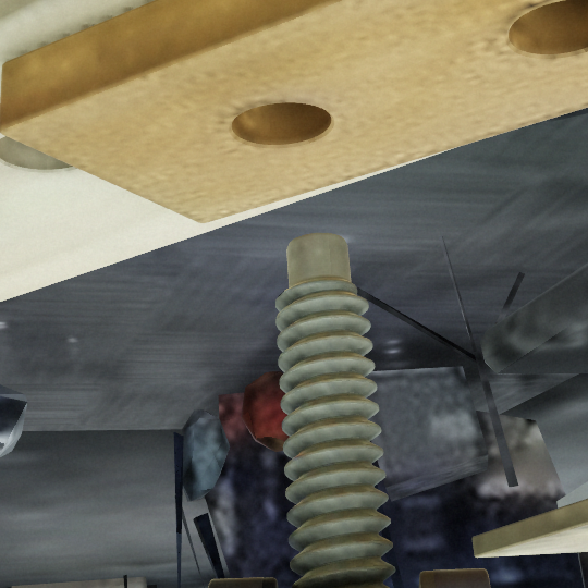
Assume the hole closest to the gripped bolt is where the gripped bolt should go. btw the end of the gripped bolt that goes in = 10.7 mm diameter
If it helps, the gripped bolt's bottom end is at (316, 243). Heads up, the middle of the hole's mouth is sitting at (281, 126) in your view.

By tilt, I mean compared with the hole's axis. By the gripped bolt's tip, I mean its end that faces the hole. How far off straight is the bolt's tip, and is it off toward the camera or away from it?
4°, away from the camera
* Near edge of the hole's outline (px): (279, 104)
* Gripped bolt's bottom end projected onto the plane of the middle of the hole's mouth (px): (308, 144)

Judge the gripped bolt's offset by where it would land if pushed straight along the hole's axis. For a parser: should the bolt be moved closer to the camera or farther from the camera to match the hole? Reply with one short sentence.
It should be moved closer to the camera.

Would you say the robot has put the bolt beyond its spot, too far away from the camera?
Yes
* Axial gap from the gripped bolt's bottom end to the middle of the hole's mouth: 13.2 mm
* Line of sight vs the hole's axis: 65°
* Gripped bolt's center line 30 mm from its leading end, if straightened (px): (339, 503)
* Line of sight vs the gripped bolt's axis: 66°
